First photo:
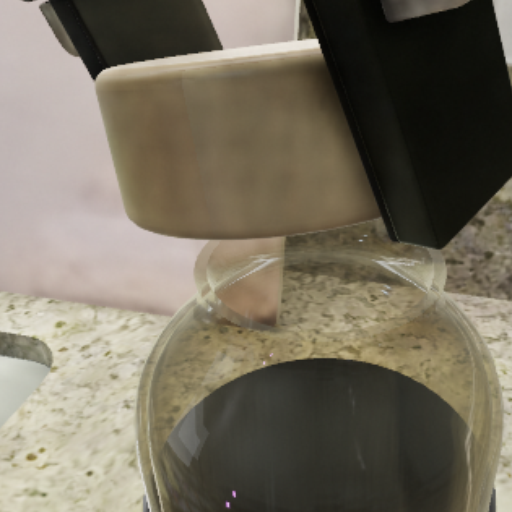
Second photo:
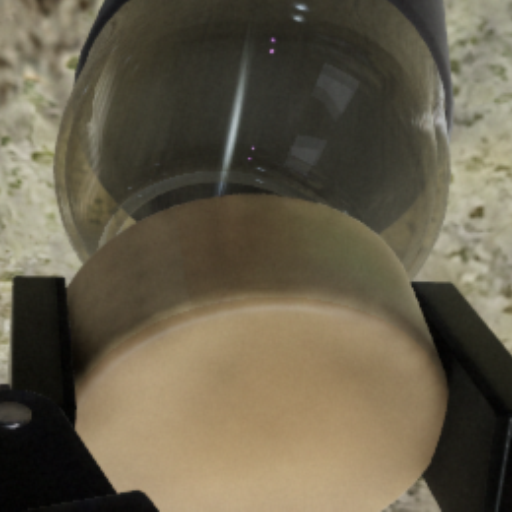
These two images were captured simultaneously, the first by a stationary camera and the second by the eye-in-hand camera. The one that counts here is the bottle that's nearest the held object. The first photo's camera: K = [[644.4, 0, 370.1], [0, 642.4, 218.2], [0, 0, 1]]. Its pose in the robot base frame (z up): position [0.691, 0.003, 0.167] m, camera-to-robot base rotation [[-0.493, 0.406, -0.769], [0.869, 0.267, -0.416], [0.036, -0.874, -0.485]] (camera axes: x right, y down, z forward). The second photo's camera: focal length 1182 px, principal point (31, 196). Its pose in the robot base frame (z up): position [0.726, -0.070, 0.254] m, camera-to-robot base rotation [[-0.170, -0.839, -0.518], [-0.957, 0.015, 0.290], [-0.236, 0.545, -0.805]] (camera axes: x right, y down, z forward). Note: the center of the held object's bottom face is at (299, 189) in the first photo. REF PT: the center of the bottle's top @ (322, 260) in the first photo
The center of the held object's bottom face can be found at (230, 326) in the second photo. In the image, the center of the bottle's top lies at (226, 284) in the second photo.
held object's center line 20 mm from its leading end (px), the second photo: (251, 435)
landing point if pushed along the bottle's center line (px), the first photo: (300, 265)

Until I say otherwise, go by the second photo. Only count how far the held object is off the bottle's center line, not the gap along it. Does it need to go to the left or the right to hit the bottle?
left

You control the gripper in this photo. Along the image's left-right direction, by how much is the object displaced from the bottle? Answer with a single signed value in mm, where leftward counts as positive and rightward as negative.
-1.6 mm
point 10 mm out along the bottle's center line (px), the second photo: (219, 325)
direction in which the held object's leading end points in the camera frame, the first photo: [0.11, 0.95, 0.30]
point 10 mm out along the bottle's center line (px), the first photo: (322, 207)
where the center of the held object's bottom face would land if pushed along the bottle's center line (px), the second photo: (239, 268)
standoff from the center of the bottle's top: 13.8 mm

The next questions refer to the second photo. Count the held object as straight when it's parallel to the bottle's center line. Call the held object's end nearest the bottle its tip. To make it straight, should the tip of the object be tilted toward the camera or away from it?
The tip should be tilted 3° away from the camera.

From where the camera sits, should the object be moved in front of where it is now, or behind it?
behind

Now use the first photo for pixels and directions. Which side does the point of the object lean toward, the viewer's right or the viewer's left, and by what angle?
The viewer's right, 7°
